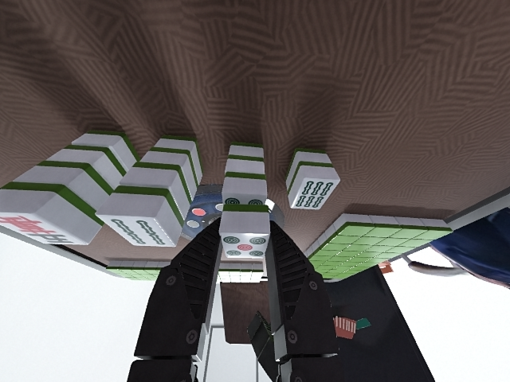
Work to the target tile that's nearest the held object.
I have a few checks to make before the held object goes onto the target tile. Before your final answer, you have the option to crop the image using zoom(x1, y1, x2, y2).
zoom(210, 170, 320, 280)
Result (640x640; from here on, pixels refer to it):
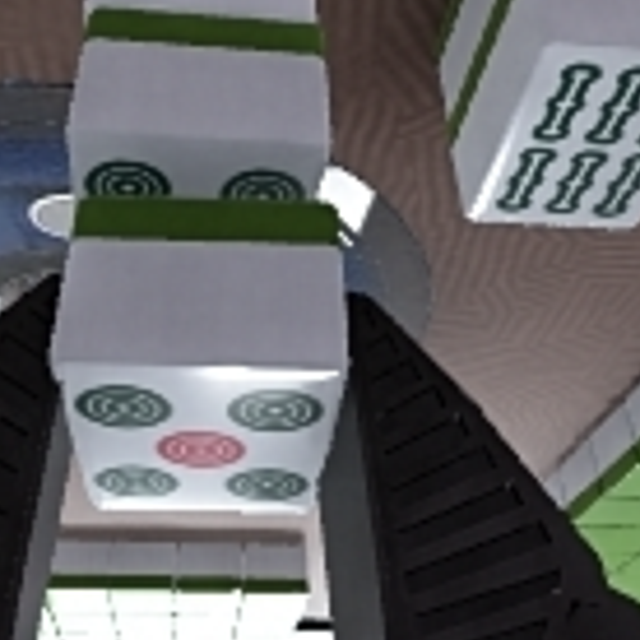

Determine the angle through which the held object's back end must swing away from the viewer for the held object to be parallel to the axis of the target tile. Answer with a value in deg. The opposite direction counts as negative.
1

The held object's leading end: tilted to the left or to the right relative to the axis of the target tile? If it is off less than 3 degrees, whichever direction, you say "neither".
neither

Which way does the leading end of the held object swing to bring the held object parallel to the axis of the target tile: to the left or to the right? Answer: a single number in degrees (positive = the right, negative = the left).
-1

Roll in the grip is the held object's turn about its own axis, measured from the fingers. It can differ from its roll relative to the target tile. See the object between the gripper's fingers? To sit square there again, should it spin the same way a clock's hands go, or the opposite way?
It should spin the same way as a clock's hands, by 5°.

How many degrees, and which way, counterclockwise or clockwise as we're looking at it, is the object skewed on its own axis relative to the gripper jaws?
5 degrees counterclockwise

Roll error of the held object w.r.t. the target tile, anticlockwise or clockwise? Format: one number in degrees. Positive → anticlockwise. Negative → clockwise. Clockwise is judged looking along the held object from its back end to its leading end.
4

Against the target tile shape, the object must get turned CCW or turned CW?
CW

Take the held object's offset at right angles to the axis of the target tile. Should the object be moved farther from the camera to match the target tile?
No

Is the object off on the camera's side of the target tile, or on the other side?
the other side
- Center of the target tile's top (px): [192, 241]
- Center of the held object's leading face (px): [210, 291]
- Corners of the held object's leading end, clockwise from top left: [76, 188], [341, 196], [311, 368], [109, 363]
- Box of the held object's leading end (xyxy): [76, 188, 341, 368]
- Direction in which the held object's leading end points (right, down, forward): [0.01, -0.73, 0.68]
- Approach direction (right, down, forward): [0.00, -0.74, 0.67]
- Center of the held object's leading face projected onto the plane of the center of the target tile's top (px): [211, 268]
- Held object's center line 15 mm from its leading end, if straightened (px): [206, 381]
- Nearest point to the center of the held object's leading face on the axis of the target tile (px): [190, 264]
